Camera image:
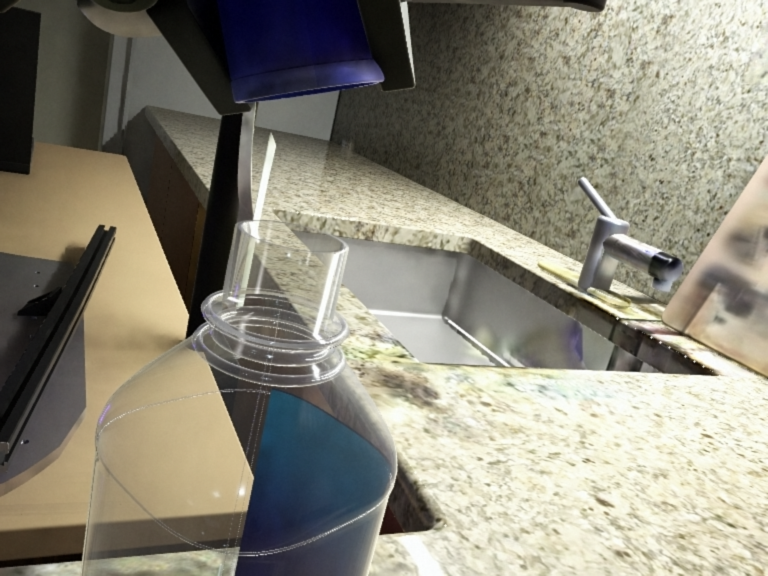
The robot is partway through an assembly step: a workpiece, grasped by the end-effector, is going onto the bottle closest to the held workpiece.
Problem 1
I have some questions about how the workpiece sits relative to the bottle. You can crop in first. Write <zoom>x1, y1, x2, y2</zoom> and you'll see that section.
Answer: <zoom>100, 10, 460, 370</zoom>
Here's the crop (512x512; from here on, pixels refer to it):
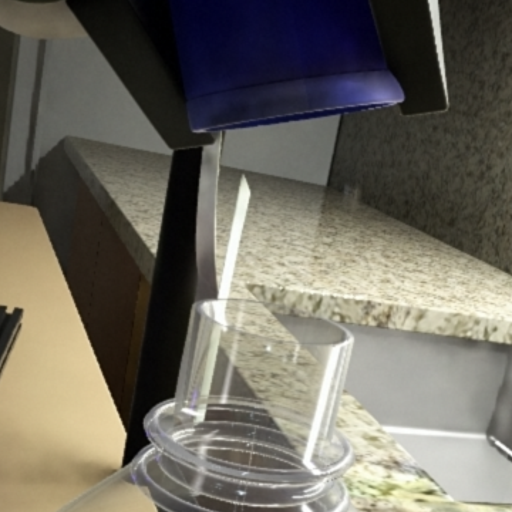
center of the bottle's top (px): (274, 321)
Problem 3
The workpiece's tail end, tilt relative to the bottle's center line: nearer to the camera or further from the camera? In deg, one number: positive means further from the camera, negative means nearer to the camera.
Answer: +3
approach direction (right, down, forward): [-0.22, 0.94, 0.27]
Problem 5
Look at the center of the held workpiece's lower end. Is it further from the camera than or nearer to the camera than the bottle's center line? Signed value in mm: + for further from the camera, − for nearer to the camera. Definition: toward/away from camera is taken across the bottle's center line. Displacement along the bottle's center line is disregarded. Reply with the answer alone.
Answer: -2
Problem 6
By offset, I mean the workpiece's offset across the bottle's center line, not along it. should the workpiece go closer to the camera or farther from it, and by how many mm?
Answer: farther from the camera, 2 mm
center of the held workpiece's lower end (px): (299, 117)
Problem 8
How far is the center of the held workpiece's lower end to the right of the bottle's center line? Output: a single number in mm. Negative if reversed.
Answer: -2
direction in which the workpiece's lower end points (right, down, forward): [0.14, 0.96, 0.26]
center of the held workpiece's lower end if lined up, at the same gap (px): (313, 120)
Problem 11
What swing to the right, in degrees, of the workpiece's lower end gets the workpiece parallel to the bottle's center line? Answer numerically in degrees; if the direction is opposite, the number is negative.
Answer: -21
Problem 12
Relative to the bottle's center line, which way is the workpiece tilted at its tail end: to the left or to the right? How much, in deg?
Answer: 21° left
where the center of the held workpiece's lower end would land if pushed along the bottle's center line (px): (260, 321)
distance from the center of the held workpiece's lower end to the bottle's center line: 3 mm
